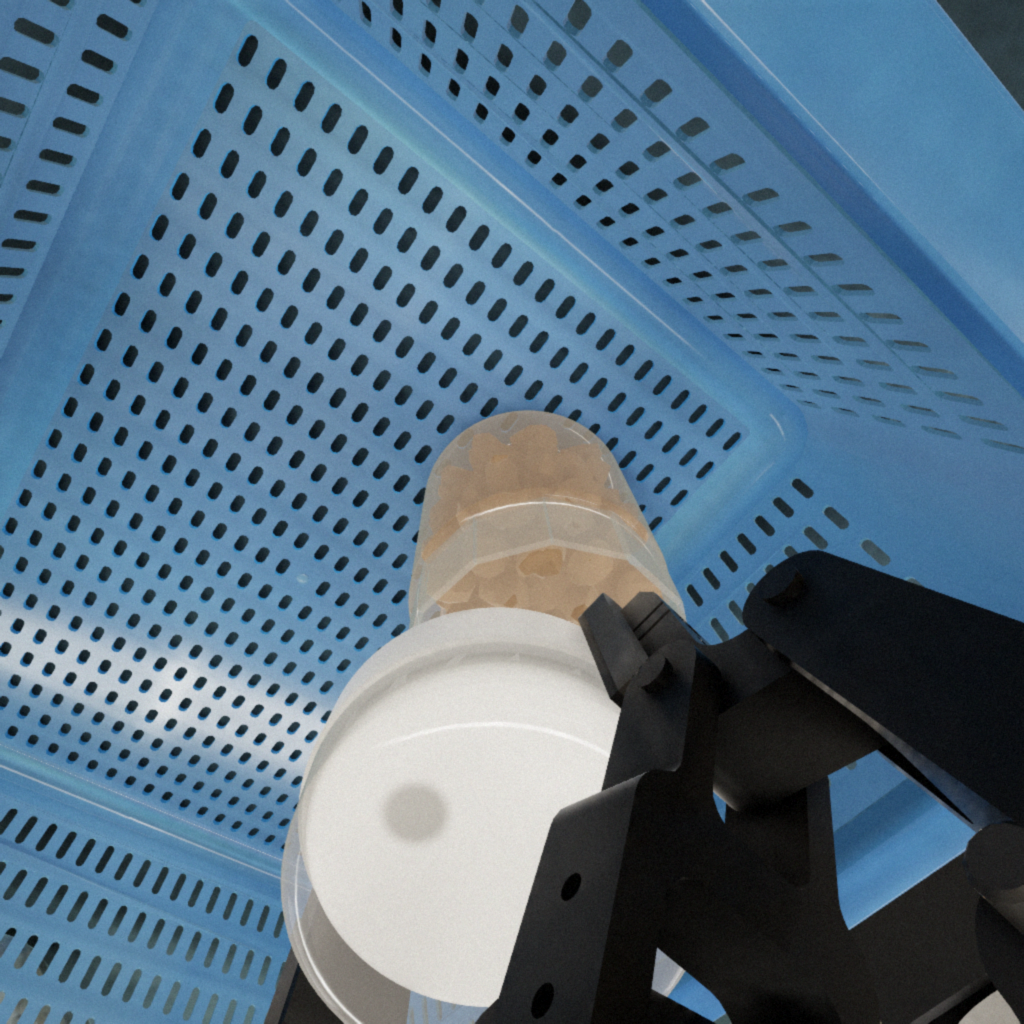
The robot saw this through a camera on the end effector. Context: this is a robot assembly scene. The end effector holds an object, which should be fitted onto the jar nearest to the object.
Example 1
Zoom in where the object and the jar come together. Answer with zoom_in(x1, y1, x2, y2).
zoom_in(260, 320, 890, 950)
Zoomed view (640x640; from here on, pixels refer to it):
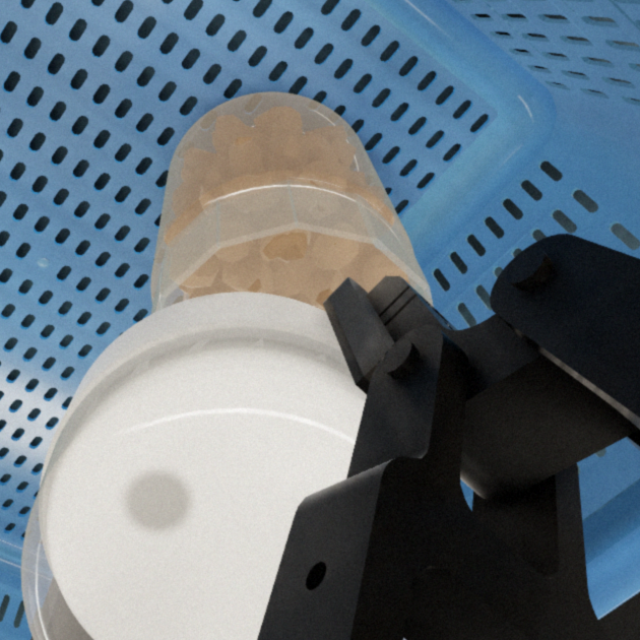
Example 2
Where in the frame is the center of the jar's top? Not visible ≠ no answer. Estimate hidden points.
(293, 352)
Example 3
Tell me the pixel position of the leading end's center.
(240, 461)
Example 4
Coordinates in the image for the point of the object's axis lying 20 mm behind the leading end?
(241, 529)
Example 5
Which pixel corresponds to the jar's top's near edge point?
(285, 223)
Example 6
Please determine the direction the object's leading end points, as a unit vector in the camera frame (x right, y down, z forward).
[-0.03, -0.17, 0.99]
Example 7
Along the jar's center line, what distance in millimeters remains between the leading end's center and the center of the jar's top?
17 mm
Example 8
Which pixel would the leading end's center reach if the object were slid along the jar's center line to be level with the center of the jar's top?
(238, 398)
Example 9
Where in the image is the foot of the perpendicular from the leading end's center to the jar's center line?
(302, 412)
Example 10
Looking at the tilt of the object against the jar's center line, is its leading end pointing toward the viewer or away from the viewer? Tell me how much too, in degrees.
17° away
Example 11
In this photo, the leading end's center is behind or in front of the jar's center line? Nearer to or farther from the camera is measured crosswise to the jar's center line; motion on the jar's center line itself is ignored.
Behind
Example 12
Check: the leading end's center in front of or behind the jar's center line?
Behind
